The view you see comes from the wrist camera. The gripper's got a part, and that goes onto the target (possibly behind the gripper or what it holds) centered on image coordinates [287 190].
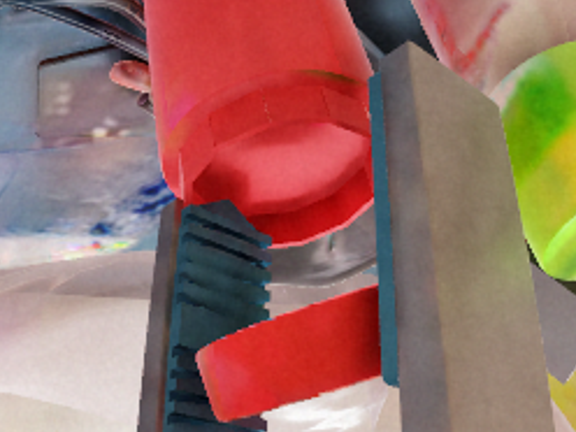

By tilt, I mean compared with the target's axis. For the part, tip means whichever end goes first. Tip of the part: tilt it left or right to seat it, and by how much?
Right by 3.0°

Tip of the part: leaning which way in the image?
Left

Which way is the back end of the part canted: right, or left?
It's canted right.

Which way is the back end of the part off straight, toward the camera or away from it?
Away from the camera, by 21.2°.

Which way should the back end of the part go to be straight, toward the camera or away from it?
Toward the camera, by 21.2°.

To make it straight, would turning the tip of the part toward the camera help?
No

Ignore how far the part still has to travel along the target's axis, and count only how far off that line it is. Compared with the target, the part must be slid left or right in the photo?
Left

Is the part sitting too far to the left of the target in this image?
No

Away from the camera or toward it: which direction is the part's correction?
Away from the camera.

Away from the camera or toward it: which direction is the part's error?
Toward the camera.

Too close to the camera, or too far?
Too close.
